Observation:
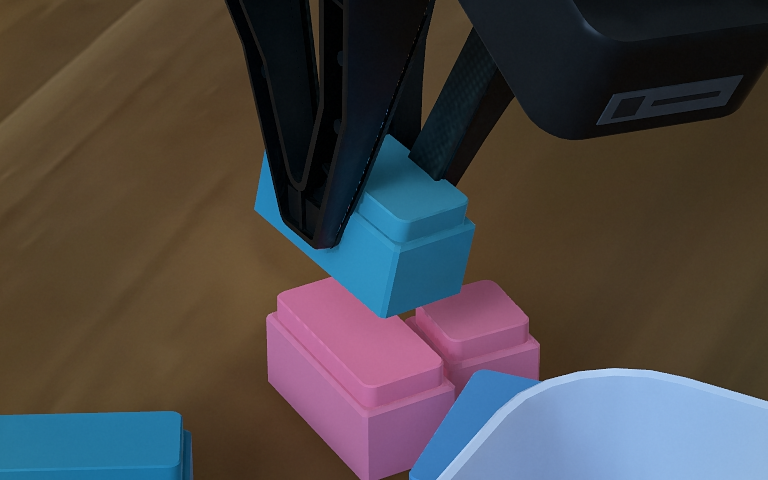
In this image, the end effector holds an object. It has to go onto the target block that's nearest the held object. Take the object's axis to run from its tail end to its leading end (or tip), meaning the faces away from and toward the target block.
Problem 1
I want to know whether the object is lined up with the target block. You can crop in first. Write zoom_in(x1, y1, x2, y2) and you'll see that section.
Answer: zoom_in(100, 110, 470, 480)
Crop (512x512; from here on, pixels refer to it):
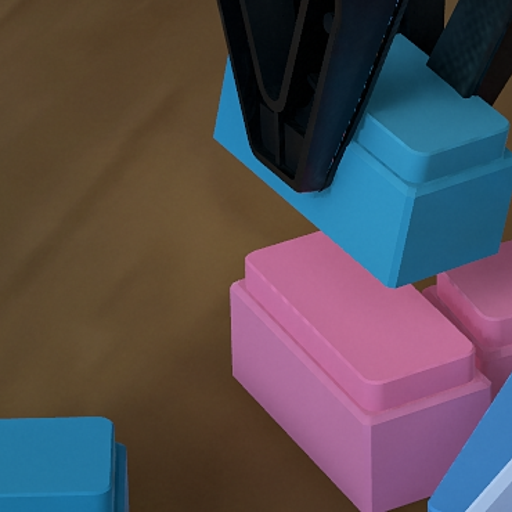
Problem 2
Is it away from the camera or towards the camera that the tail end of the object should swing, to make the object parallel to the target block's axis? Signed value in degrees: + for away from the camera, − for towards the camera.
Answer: 2
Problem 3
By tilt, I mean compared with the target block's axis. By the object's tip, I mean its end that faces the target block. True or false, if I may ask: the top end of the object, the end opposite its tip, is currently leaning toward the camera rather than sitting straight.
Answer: True
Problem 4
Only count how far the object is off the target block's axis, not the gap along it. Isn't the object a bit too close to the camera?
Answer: No
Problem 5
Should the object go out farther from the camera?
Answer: No
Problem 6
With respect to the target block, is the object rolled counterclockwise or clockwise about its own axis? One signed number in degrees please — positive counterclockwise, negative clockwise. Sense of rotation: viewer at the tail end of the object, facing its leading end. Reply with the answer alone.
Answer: 10
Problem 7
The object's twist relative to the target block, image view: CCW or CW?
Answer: CCW
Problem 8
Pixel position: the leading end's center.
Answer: [354, 194]
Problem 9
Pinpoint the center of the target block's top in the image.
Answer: [358, 301]
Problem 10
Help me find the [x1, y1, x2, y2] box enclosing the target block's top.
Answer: [237, 220, 483, 387]
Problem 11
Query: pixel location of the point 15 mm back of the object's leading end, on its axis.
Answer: [372, 104]
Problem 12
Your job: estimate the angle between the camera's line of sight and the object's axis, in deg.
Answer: 56°
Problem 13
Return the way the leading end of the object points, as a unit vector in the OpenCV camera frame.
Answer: [-0.17, 0.81, 0.55]
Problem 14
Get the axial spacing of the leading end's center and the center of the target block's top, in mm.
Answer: 13.3 mm
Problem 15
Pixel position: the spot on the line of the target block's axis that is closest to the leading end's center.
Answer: [357, 219]
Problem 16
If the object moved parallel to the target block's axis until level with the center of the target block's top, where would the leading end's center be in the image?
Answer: [355, 275]
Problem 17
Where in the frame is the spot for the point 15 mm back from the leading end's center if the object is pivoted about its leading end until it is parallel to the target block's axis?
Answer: [353, 100]
